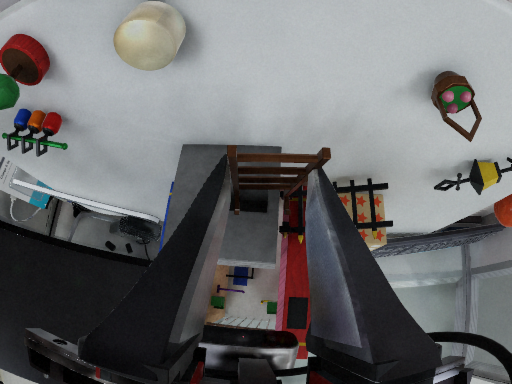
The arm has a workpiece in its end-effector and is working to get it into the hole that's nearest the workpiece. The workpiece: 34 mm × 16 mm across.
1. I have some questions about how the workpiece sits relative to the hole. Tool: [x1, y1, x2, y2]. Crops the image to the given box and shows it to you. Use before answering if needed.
[130, 40, 360, 270]
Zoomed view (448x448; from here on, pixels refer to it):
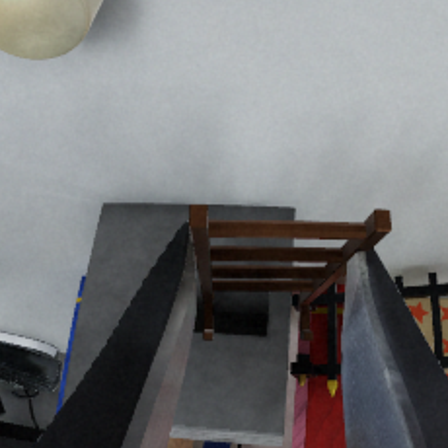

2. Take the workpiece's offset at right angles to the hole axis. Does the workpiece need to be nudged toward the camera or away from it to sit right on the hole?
Away from it

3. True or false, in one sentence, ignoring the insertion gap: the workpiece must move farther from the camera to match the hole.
True, it must move farther from the camera.

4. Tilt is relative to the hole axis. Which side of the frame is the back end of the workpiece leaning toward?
Right

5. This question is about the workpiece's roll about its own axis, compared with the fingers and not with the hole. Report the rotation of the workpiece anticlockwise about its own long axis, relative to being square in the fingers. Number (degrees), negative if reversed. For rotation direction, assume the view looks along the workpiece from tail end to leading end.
+5

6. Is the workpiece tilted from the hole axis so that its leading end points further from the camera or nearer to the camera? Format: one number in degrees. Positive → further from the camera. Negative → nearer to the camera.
+13

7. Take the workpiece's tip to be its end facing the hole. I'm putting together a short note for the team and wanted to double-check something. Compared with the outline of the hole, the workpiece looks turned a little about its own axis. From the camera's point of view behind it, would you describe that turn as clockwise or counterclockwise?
Counterclockwise

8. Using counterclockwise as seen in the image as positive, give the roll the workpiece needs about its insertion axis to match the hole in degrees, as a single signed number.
-5
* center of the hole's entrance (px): (217, 309)
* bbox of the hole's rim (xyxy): [164, 283, 270, 336]
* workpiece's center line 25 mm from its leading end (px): (263, 304)
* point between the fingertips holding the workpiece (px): (281, 238)
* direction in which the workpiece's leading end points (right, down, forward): [-0.05, 0.17, 0.98]
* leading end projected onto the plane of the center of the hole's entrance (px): (257, 328)
